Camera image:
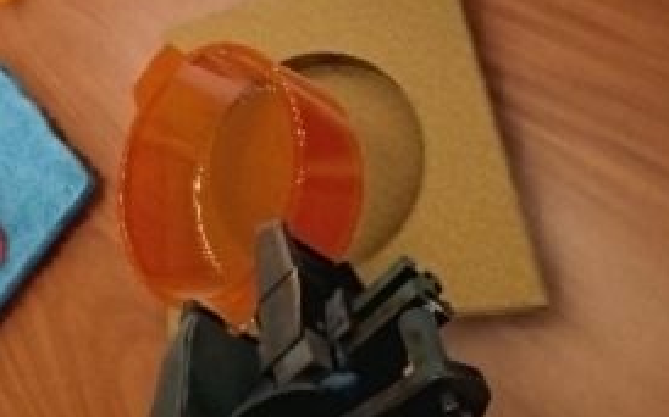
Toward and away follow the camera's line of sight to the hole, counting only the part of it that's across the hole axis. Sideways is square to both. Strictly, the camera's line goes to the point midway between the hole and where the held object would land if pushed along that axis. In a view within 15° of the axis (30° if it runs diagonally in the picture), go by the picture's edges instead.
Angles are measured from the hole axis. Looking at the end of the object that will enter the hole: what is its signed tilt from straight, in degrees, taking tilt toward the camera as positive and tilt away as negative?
11.4°

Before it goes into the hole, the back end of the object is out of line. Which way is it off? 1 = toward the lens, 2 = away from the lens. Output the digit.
2

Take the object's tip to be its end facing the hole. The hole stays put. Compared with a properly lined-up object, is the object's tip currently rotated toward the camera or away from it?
The tip is rotated 11.4° toward the camera.

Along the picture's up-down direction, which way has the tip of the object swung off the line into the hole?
Upward

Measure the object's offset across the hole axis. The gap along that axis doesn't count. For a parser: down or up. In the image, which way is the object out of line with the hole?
down
